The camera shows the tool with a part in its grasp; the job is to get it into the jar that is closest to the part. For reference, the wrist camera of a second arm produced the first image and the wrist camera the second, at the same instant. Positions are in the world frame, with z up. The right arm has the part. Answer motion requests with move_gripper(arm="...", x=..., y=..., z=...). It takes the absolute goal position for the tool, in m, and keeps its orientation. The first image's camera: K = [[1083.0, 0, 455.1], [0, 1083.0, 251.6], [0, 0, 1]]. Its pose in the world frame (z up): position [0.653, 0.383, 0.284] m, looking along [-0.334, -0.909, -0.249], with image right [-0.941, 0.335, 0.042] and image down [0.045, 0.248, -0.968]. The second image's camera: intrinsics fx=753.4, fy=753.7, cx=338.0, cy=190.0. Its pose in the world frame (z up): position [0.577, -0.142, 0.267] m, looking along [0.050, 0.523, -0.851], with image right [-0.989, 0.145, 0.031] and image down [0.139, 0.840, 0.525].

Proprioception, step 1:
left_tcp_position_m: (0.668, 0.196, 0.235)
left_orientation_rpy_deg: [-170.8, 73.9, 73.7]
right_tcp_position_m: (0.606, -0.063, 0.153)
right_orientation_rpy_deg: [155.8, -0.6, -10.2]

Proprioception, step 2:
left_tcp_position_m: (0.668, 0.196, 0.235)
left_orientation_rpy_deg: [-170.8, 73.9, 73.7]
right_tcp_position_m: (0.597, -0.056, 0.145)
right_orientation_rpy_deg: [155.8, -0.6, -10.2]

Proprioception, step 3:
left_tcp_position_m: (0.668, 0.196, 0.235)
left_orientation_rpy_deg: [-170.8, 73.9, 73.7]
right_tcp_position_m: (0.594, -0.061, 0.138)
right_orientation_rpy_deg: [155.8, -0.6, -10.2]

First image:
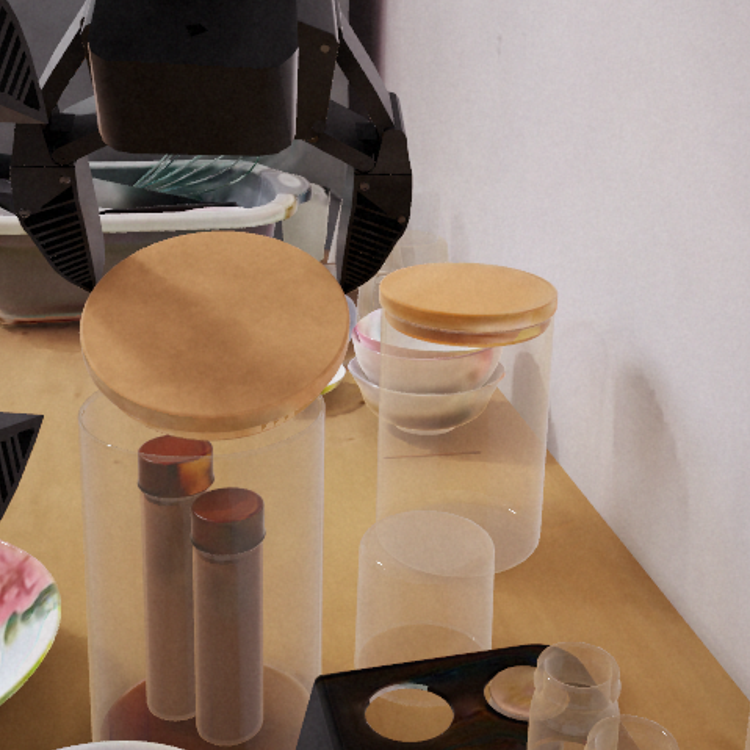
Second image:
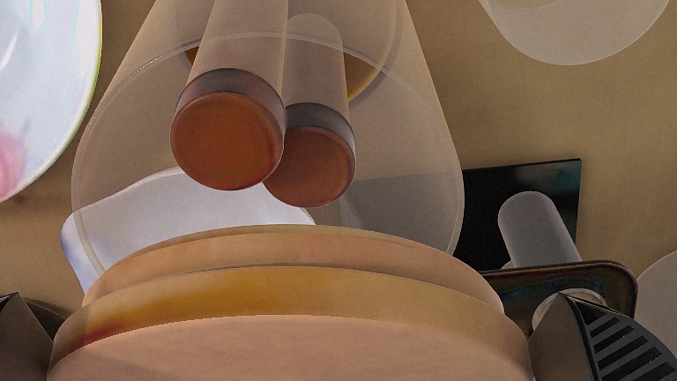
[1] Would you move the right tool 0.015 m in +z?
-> move_gripper(arm="right", x=0.594, y=-0.061, z=0.153)
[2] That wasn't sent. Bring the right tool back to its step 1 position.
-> move_gripper(arm="right", x=0.606, y=-0.063, z=0.153)
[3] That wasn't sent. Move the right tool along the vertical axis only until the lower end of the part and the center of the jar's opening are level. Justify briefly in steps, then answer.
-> Now at (0.594, -0.061, 0.138)
Move by (0.000, 0.000, -0.027)
x: 0.594 + 0.000 = 0.594
y: -0.061 + 0.000 = -0.061
z: 0.138 - 0.027 = 0.111
=> move_gripper(arm="right", x=0.594, y=-0.061, z=0.111)
